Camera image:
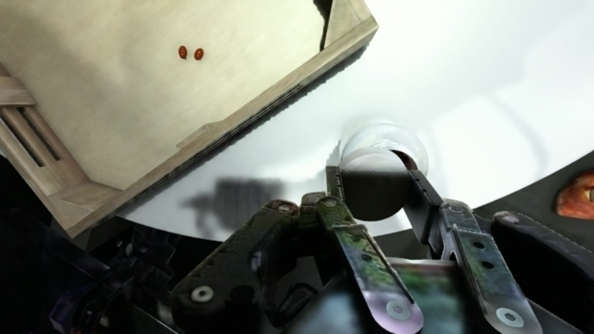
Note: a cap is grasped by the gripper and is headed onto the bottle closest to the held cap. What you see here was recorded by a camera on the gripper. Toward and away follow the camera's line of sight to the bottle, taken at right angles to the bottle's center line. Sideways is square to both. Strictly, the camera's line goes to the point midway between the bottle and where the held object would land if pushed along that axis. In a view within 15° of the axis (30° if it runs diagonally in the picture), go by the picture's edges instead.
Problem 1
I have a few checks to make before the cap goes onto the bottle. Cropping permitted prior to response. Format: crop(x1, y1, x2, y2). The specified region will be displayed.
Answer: crop(280, 70, 490, 280)
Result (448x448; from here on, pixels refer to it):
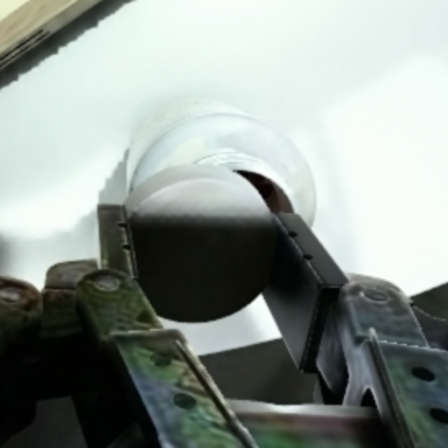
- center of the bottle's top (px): [234, 227]
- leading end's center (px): [190, 235]
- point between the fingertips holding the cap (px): [190, 243]
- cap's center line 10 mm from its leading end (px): [197, 253]
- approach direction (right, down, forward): [0.12, -0.23, 0.97]
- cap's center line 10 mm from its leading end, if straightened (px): [194, 246]
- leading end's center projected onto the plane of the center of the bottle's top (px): [187, 228]
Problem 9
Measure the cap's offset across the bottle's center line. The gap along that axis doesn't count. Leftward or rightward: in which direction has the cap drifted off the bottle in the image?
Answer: Leftward
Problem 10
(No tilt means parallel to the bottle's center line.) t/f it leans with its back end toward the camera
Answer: false
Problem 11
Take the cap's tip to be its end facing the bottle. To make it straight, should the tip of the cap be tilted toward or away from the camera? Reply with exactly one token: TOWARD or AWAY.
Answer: AWAY
